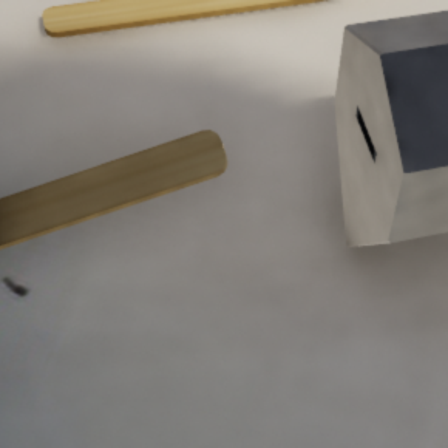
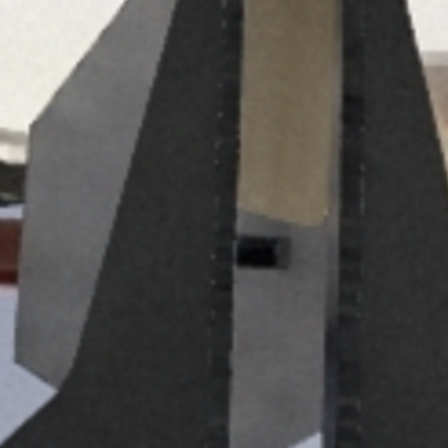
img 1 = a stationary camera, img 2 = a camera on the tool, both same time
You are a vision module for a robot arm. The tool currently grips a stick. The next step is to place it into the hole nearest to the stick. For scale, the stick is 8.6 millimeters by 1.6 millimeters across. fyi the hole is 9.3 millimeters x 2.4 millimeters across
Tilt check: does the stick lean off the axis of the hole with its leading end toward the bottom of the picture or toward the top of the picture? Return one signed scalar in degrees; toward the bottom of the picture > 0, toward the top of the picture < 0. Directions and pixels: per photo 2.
14.2
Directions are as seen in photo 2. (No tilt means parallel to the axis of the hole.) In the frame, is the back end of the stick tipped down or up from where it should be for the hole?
up
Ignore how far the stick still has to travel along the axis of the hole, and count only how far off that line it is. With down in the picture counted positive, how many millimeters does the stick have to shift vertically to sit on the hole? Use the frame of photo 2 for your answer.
1.7 mm
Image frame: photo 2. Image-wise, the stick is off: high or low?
High
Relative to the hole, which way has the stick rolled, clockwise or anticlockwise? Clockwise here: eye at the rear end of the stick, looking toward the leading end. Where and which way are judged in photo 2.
clockwise
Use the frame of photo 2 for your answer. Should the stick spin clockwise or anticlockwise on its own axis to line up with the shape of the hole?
anticlockwise
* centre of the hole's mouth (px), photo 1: (366, 134)
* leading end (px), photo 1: (224, 148)
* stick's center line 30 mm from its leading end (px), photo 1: (63, 202)
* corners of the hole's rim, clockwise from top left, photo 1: (359, 110), (374, 149), (373, 158), (357, 119)
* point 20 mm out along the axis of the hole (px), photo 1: (257, 152)
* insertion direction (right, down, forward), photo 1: [0.96, -0.19, 0.22]
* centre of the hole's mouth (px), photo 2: (223, 250)
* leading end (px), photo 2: (270, 206)
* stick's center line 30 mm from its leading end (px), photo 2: (283, 49)
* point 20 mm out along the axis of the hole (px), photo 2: (222, 234)
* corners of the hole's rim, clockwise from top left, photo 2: (169, 234), (278, 239), (276, 266), (167, 262)
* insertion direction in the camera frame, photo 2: [-0.04, 0.22, 0.97]
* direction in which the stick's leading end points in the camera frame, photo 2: [-0.05, 0.46, 0.89]
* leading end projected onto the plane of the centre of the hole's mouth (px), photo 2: (265, 230)
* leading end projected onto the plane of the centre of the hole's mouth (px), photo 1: (359, 126)
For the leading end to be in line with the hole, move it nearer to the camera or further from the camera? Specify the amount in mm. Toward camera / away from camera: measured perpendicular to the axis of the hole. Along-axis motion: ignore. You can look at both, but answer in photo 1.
nearer, 3.7 mm
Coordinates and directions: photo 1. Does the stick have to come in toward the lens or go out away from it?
in
